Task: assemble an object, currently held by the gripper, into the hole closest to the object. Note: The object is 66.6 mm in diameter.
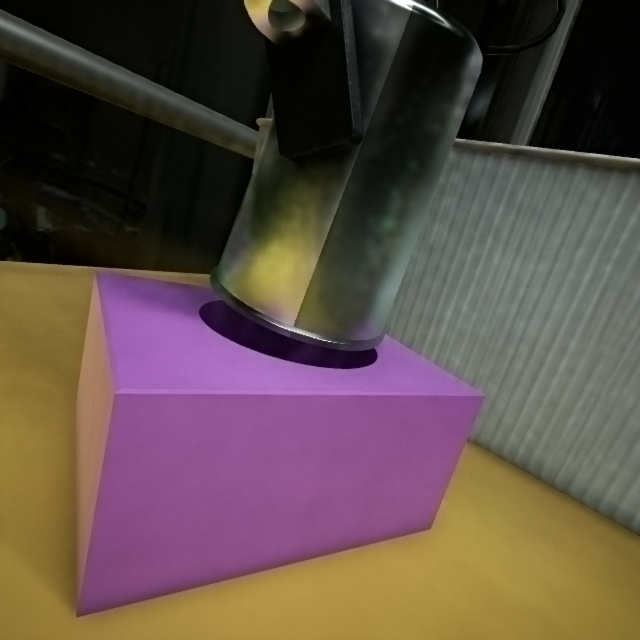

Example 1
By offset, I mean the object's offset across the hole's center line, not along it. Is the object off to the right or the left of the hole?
It's off to the right.

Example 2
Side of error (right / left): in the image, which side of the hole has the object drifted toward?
Right

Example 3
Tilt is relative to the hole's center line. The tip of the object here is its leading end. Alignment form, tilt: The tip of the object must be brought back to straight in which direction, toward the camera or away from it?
The tip must be brought back 6° toward the camera.

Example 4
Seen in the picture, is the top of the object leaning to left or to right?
right

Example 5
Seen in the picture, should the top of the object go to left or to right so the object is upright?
left

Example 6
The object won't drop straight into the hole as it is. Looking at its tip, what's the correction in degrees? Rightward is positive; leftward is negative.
+5°
